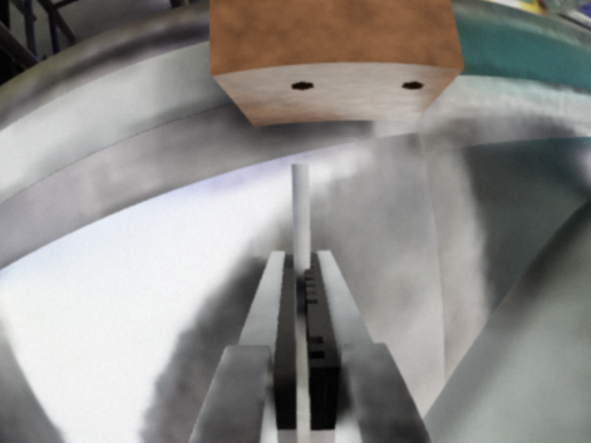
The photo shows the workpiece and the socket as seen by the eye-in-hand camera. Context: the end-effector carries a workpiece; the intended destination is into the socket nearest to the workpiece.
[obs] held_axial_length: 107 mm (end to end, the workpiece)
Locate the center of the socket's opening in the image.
x=302, y=86
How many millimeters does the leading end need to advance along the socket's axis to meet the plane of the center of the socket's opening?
18.2 mm
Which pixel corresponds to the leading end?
x=300, y=163
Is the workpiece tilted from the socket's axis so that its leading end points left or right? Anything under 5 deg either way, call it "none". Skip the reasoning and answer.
none
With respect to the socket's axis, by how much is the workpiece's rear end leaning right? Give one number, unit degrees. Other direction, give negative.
-2
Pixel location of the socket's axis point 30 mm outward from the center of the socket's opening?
x=310, y=214
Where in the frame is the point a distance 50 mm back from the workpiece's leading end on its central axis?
x=303, y=357
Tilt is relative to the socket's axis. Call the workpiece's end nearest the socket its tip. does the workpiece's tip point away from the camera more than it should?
no
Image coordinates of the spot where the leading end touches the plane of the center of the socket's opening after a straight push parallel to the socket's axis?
x=295, y=89
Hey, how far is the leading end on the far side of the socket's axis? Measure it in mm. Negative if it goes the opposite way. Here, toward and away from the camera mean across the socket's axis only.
1.9
